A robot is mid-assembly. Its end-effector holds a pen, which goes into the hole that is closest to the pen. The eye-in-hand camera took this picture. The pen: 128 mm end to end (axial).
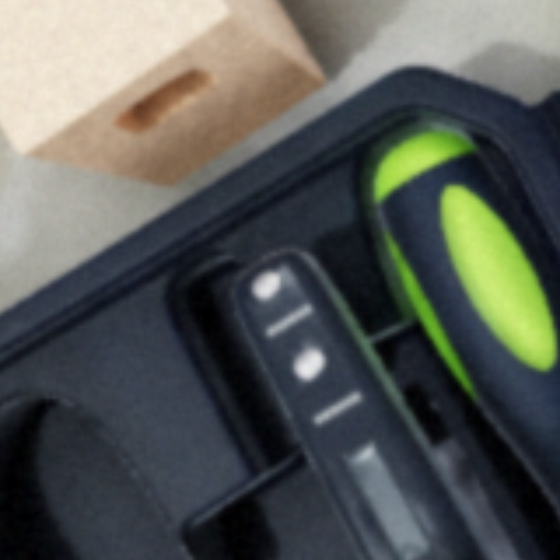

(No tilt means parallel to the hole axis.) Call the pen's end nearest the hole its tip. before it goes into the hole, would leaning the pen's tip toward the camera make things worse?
no
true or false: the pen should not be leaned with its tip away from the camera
true
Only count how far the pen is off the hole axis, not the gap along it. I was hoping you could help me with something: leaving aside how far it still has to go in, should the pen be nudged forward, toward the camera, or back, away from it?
back
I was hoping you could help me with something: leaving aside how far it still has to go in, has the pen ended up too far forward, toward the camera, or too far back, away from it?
forward
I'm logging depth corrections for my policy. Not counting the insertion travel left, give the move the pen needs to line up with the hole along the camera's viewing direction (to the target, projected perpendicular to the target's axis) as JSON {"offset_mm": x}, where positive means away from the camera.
{"offset_mm": 3.7}
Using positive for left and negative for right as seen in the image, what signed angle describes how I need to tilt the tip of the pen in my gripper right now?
2°
